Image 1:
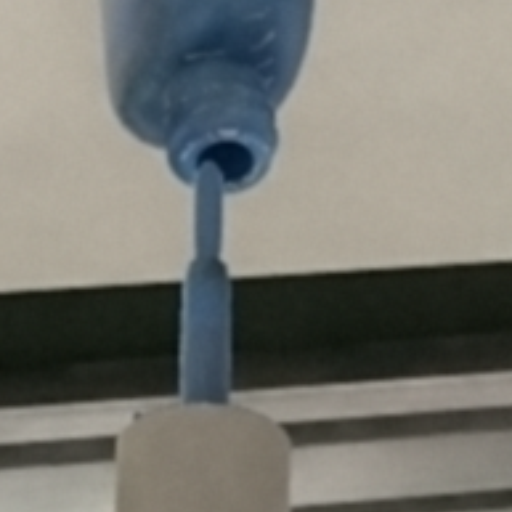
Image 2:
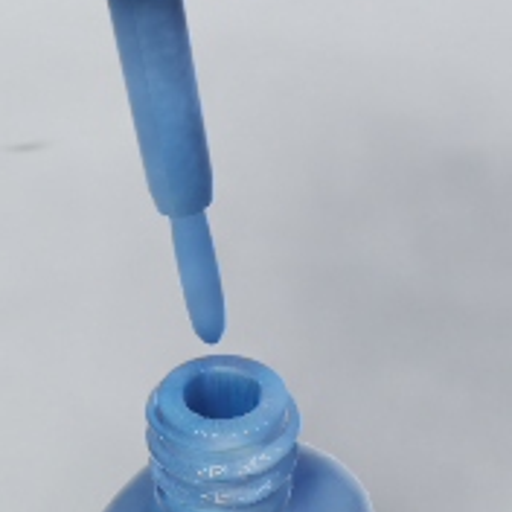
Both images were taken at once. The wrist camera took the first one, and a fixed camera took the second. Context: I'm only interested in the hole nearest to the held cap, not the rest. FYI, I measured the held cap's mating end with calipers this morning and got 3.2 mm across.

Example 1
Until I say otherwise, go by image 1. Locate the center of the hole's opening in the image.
[224, 162]
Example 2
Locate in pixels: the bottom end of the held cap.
[209, 165]
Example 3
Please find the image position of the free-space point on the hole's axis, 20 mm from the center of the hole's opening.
[243, 299]
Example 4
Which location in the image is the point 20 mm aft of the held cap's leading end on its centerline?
[206, 321]
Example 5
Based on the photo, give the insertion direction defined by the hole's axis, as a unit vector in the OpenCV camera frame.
[-0.12, -0.75, 0.65]
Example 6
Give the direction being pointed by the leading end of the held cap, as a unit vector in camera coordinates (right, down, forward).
[-0.01, -0.83, 0.55]
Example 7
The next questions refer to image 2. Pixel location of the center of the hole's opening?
[221, 392]
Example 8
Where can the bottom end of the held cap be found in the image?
[212, 339]
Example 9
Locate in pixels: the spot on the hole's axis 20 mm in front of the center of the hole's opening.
[221, 168]
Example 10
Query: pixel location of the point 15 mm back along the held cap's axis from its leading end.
[180, 184]
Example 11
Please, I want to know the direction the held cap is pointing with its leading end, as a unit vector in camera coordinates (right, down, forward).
[0.08, 0.63, 0.78]
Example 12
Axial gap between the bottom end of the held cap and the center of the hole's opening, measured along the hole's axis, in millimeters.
2.9 mm
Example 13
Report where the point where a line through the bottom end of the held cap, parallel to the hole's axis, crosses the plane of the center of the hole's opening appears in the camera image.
[212, 367]
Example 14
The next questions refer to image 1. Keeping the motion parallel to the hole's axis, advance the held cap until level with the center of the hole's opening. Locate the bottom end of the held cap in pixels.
[207, 146]
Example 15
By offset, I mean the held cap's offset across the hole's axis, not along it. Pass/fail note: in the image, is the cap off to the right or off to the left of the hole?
Off to the left
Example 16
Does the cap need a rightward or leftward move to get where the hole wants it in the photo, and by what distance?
Rightward, 1.7 mm
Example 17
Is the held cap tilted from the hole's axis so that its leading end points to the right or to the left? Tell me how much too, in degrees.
6° right
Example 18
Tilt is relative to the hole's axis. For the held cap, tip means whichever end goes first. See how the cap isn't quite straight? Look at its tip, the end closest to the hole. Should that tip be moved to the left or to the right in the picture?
Left
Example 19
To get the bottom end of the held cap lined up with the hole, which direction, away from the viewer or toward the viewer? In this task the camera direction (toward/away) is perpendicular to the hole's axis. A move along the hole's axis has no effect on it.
away
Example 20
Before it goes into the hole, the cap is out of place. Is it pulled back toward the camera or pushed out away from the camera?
Pulled back
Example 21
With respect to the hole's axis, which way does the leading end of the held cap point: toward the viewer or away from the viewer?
toward
